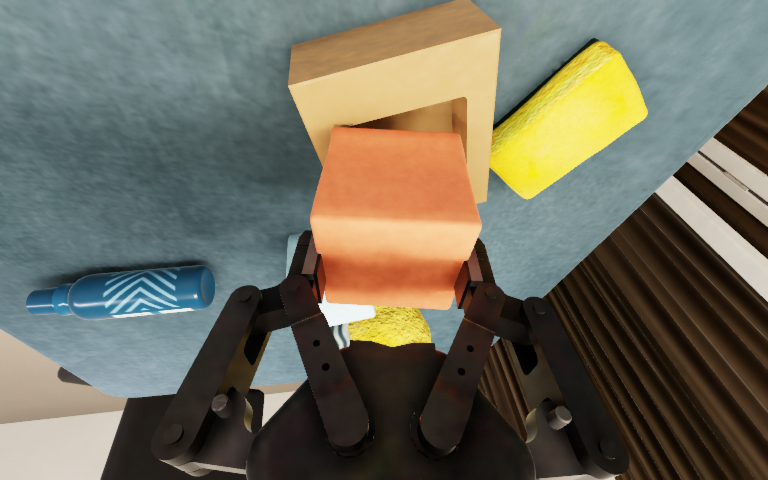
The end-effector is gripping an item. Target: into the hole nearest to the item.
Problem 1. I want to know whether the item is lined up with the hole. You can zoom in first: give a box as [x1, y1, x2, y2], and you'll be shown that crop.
[240, 50, 560, 370]
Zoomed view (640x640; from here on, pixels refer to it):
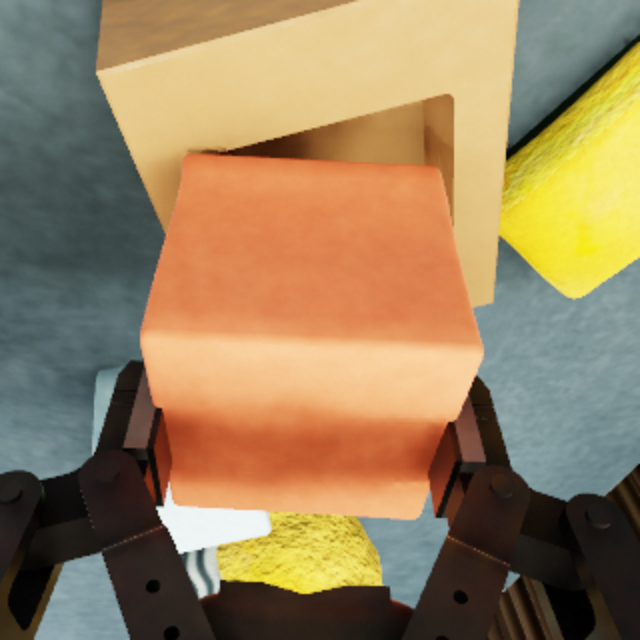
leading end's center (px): (304, 258)
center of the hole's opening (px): (338, 232)
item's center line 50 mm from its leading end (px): (302, 381)
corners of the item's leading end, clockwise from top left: (183, 150), (440, 163), (396, 341), (199, 331)
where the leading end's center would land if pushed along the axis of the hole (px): (300, 243)

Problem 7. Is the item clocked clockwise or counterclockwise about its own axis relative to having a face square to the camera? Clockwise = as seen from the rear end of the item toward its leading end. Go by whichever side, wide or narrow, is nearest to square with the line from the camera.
clockwise

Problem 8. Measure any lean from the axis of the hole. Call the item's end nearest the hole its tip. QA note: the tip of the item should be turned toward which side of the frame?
Left

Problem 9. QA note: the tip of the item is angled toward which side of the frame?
Right

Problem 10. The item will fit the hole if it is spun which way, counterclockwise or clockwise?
counterclockwise

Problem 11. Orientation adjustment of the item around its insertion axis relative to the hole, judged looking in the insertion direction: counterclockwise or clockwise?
counterclockwise

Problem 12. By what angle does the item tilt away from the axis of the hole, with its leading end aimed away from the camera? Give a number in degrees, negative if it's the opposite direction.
3

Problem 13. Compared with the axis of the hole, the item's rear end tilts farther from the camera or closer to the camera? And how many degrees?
closer, 3°
